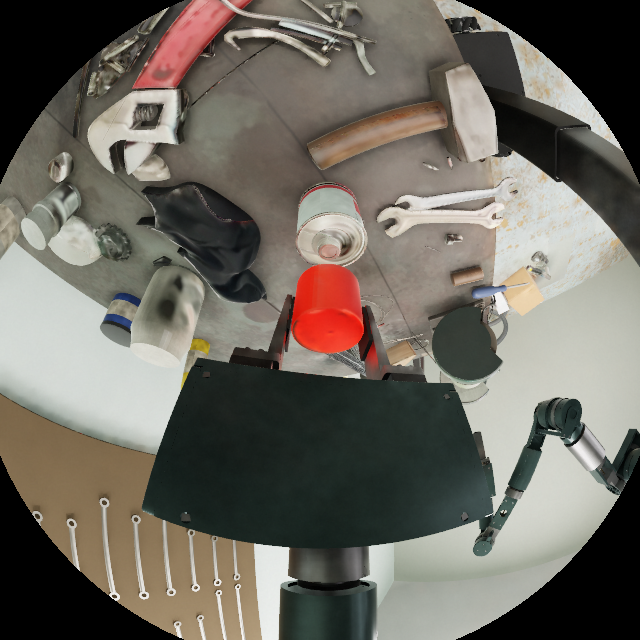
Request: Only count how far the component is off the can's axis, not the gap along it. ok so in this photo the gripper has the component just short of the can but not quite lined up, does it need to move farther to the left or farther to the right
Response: farther to the right
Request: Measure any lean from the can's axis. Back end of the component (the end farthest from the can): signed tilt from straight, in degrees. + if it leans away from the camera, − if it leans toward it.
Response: -9°
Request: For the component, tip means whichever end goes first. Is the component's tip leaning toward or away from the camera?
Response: It's leaning away from the camera.
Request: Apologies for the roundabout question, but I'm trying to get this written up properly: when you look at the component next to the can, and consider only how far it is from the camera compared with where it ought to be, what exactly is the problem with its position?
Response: It's too far from the camera
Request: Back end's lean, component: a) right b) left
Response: b
